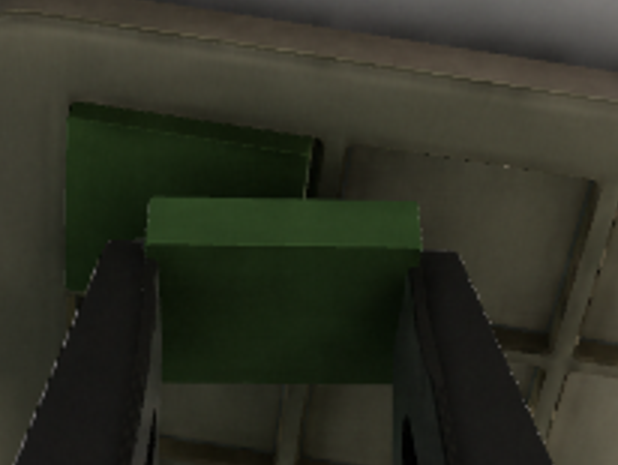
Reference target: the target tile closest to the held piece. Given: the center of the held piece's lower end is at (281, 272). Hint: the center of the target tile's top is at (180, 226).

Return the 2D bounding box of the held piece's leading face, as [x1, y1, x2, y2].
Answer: [148, 195, 419, 340]
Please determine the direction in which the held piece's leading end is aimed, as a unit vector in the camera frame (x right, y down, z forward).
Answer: [-0.02, -0.72, 0.69]
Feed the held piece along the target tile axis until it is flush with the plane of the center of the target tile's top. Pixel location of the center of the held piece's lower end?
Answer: (293, 210)
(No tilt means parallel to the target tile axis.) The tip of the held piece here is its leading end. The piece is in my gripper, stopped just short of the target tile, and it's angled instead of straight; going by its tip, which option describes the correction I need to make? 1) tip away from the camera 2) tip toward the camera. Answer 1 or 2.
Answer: 1
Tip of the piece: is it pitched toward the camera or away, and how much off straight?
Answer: Toward, 10.3°
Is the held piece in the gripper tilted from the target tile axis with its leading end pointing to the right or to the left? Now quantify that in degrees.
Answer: Left, 9.2 degrees
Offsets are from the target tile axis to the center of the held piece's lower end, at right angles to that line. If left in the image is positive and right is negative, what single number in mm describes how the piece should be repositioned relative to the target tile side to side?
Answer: +11.1 mm
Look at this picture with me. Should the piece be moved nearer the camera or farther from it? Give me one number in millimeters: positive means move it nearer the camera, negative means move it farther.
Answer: -6.0 mm
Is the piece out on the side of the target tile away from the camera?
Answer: No
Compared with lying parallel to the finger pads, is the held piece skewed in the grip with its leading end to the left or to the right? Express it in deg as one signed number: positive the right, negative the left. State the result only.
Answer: 0.0
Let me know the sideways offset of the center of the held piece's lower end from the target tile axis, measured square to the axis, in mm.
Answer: 12.6 mm
